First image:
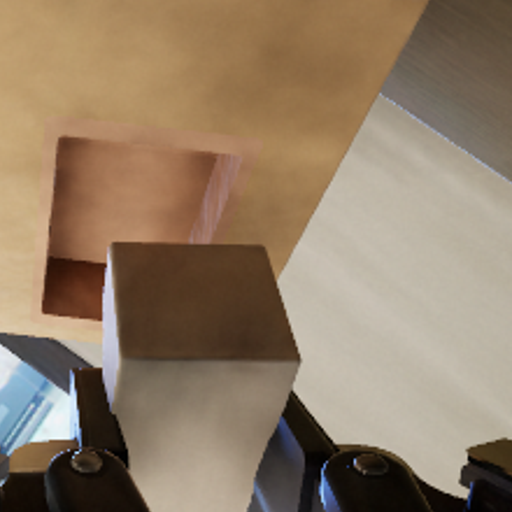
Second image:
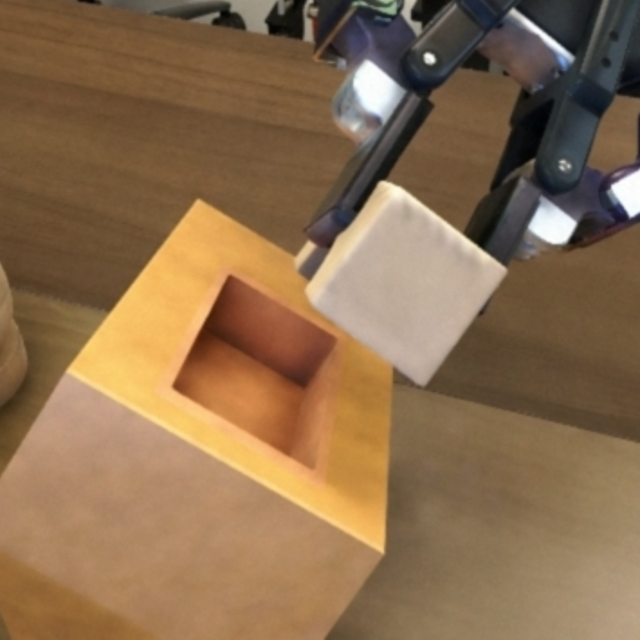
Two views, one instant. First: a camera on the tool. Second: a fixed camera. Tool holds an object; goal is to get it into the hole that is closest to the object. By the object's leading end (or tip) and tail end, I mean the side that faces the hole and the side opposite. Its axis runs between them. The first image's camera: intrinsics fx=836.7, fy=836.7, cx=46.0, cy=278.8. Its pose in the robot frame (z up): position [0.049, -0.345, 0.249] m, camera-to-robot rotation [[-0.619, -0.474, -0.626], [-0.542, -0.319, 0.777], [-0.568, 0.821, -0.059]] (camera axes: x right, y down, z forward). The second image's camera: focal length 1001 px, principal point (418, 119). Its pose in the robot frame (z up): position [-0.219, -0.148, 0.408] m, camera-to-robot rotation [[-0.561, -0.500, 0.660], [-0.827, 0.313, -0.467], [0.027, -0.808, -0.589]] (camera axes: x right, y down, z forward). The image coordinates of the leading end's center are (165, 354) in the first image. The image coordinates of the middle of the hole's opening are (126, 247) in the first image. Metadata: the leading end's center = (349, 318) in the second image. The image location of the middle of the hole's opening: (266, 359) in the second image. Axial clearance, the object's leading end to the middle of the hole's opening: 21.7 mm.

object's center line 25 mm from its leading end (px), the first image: (180, 453)
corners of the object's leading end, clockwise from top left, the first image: (108, 239), (266, 243), (209, 444), (84, 442)
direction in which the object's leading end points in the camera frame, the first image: [-0.01, -0.67, 0.74]
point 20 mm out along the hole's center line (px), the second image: (310, 291)
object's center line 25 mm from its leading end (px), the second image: (415, 229)
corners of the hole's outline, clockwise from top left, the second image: (229, 273), (338, 338), (314, 471), (169, 387)
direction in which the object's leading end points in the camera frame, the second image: [-0.60, 0.79, -0.11]
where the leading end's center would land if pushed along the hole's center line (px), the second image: (299, 392)
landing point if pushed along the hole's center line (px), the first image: (167, 267)
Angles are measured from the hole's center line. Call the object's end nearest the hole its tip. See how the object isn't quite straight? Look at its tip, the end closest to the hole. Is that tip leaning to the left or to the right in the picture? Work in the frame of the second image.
Left
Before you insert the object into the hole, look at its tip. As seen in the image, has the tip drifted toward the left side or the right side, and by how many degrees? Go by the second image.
The left side, 3 degrees
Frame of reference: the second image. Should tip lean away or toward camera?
away
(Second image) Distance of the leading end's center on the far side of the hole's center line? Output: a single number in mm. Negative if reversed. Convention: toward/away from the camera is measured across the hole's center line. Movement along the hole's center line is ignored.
-4.5
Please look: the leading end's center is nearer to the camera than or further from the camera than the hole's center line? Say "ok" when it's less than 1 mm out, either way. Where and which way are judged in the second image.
nearer
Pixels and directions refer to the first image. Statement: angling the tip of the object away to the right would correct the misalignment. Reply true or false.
true
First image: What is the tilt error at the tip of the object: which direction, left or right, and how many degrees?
Left, 7°
